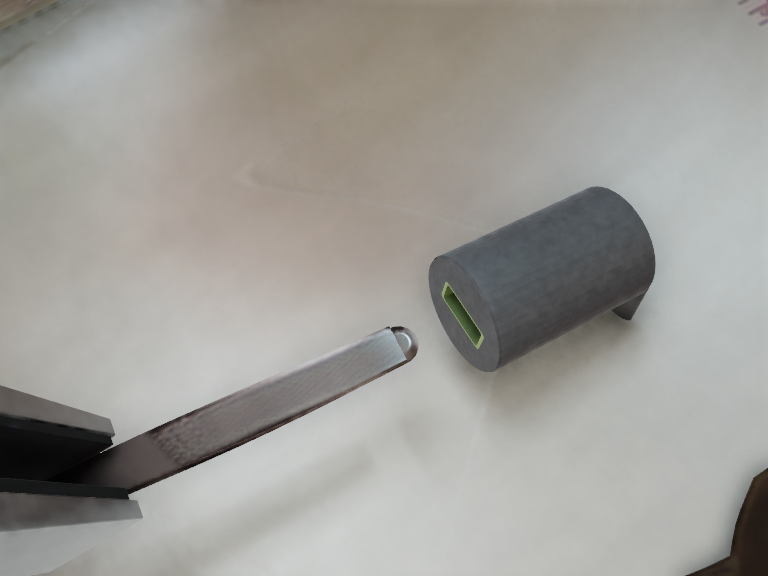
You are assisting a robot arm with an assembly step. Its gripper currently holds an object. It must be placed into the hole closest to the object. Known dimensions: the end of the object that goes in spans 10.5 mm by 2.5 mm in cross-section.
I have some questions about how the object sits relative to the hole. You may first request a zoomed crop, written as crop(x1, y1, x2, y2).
crop(210, 180, 530, 500)
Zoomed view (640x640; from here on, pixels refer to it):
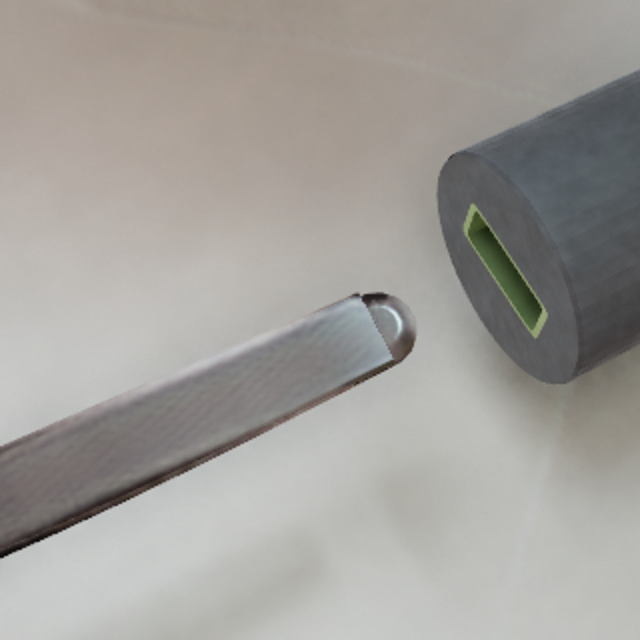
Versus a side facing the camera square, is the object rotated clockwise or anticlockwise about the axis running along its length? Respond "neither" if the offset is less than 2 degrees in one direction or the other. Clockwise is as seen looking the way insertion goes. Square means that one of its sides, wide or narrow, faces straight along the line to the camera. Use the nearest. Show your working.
Across its leading end, its midline runs from (398, 288) to (426, 337)
Square to the camera, that would run from (399, 285) to (425, 339)
So it's rolled about 19° anticlockwise
So: Anticlockwise
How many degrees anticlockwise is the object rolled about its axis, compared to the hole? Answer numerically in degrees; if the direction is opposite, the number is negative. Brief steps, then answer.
Across its leading end, its midline runs from (398, 288) to (426, 337)
Matched to the hole, that would run from (398, 288) to (426, 337)
So it's rolled about 0°
So: 0
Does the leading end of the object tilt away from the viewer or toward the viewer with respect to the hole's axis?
Toward
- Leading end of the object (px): (412, 312)
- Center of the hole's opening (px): (503, 270)
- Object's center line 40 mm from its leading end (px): (90, 466)
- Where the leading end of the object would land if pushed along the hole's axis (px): (504, 267)
